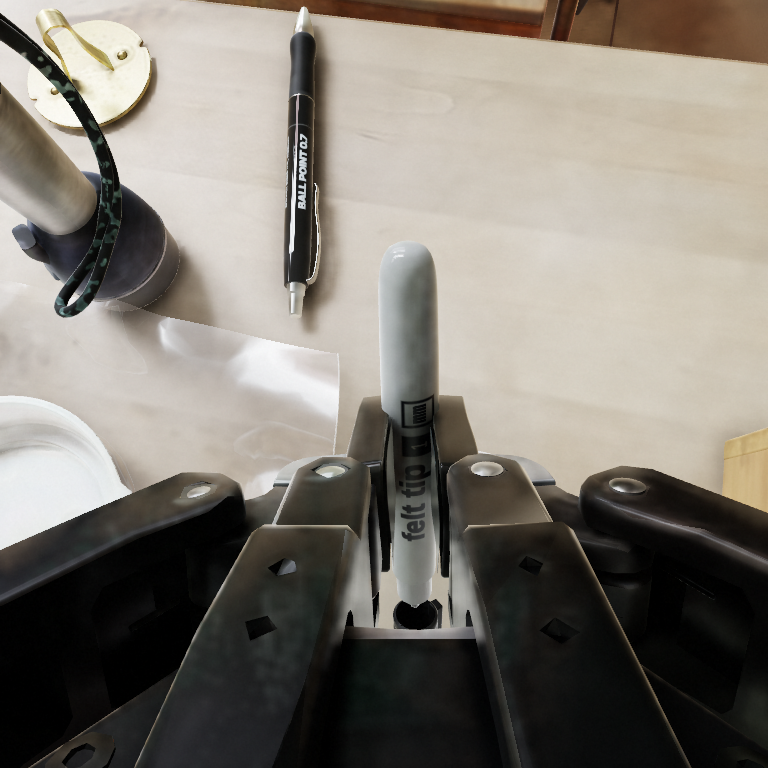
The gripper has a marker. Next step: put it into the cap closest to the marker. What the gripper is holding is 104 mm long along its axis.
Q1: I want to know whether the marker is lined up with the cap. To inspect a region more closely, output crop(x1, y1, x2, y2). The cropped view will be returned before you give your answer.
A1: crop(330, 490, 520, 680)
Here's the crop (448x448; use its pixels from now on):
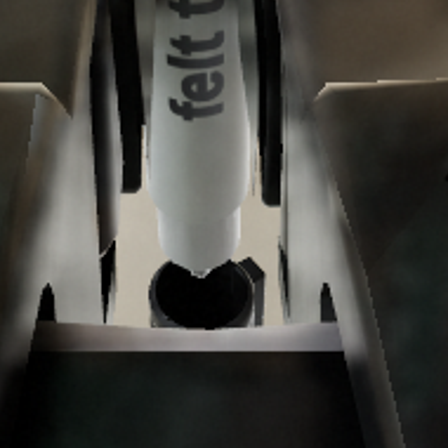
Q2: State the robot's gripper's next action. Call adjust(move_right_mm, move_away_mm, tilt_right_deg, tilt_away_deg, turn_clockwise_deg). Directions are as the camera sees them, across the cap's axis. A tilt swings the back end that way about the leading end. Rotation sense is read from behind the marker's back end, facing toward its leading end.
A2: adjust(0.2, 0.0, 0, 7, 0)
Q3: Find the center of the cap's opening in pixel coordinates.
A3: (201, 290)
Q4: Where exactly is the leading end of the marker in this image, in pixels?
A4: (199, 271)
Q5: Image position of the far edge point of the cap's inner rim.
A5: (201, 252)
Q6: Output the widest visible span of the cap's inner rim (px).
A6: 93
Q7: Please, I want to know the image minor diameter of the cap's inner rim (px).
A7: 77
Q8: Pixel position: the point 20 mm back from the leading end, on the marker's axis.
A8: (197, 162)
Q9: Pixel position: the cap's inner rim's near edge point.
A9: (202, 330)
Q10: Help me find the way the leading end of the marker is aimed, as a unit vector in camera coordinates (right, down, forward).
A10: [0.04, 0.80, 0.59]
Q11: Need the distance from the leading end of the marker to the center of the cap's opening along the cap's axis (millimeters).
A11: 3.2
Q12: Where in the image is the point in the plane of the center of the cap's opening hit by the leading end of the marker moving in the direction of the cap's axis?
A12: (200, 290)
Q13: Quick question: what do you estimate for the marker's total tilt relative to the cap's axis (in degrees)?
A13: 6.9
